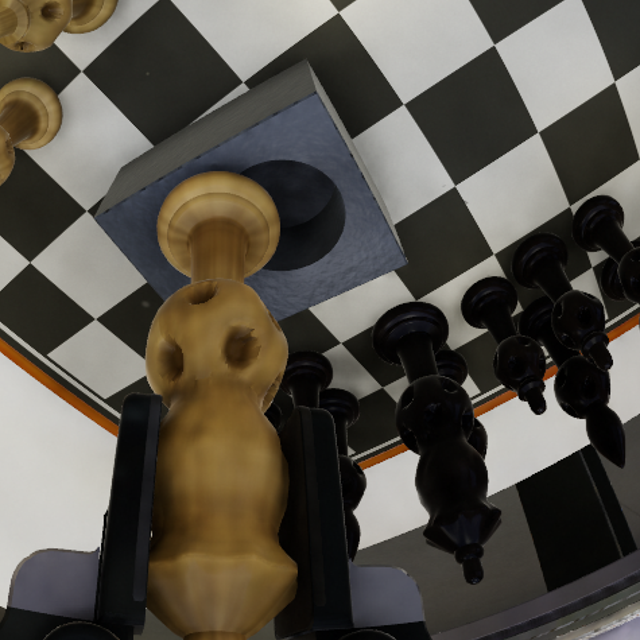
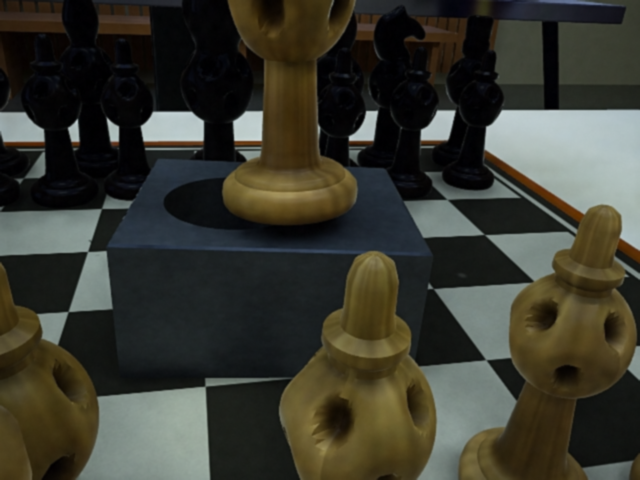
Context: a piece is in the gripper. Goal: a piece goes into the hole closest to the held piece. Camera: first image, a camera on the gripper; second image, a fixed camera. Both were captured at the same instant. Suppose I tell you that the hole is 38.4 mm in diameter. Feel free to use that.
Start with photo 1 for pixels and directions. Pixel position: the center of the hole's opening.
(281, 218)

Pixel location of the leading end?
(218, 224)

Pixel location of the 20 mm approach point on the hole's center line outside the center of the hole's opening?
(283, 256)

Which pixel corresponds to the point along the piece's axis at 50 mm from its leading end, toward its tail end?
(219, 343)

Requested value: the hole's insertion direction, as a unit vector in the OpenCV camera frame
[0.03, -0.58, 0.81]

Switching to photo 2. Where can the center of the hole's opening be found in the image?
(234, 200)

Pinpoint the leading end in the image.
(290, 200)

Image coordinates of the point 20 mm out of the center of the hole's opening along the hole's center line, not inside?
(234, 131)

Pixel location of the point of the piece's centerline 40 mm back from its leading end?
(286, 41)

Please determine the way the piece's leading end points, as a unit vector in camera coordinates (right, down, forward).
[0.00, 0.91, 0.41]

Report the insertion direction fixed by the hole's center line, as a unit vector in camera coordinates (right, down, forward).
[-0.07, 0.90, 0.43]

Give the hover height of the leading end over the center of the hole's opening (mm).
4.7 mm

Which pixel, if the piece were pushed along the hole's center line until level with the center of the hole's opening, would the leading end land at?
(289, 217)

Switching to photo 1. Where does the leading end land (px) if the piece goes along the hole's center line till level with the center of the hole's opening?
(219, 216)

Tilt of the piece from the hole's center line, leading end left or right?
left

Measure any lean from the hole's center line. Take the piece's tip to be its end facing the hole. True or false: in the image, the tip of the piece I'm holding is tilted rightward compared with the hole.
False
